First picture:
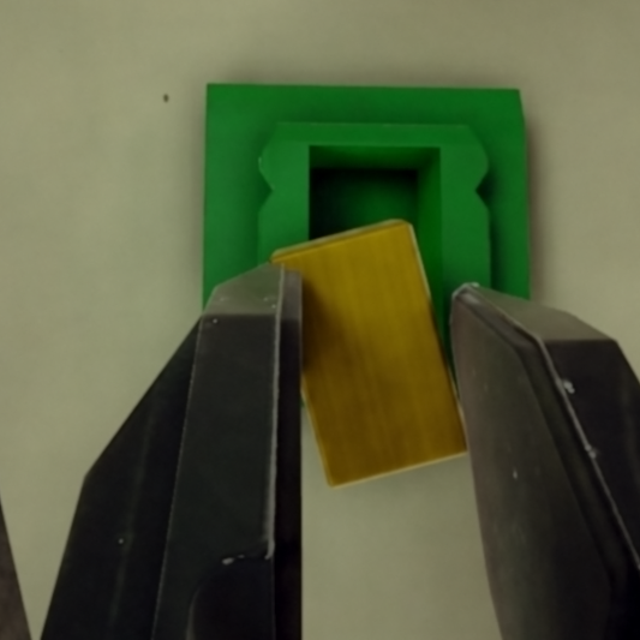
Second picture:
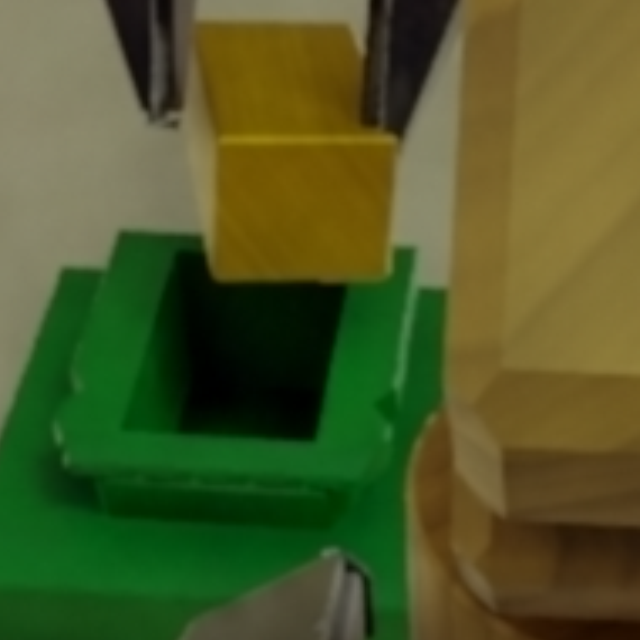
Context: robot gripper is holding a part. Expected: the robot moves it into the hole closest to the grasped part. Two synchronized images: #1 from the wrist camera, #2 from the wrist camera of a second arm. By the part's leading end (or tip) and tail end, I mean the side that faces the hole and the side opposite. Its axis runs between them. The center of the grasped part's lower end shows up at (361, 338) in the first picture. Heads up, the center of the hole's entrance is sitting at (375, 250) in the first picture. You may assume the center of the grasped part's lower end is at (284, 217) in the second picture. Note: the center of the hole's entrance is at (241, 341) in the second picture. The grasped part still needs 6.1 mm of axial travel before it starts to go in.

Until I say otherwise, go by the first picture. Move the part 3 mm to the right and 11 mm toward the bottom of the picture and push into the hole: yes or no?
No. That move goes the wrong way. Swing the part's tail end 4° to the right and 8° toward the top of the picture, pivoting on its leading end. Turn it 15° clockwise, as seen from its tail end. Shift the part 3 mm to the right and 11 mm toward the top of the picture. Then slide it straight in.
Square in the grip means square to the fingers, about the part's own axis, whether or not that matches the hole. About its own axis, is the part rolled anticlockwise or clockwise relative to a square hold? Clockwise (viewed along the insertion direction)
anticlockwise
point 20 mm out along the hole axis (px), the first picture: (401, 232)
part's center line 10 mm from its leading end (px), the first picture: (366, 349)
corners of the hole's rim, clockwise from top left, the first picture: (307, 144), (441, 146), (445, 358), (307, 358)
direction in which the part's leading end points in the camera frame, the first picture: [0.02, 0.01, 1.00]
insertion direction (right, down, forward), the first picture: [-0.05, 0.14, 0.99]
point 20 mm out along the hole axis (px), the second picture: (225, 154)
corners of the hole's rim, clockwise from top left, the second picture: (174, 249), (354, 259), (317, 443), (118, 431)
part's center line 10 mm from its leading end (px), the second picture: (287, 118)
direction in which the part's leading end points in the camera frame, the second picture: [-0.10, 0.78, 0.62]
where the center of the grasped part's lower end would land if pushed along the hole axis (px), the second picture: (287, 270)
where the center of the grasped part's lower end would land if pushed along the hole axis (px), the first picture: (355, 338)
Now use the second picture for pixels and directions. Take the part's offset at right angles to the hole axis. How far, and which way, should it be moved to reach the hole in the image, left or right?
5 mm left
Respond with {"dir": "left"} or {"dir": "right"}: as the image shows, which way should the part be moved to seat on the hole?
{"dir": "left"}
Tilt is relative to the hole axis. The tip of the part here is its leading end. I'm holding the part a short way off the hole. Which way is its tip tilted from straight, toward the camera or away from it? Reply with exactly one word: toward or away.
toward
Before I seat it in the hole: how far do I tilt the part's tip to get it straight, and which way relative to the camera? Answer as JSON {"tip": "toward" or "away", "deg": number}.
{"tip": "away", "deg": 7}
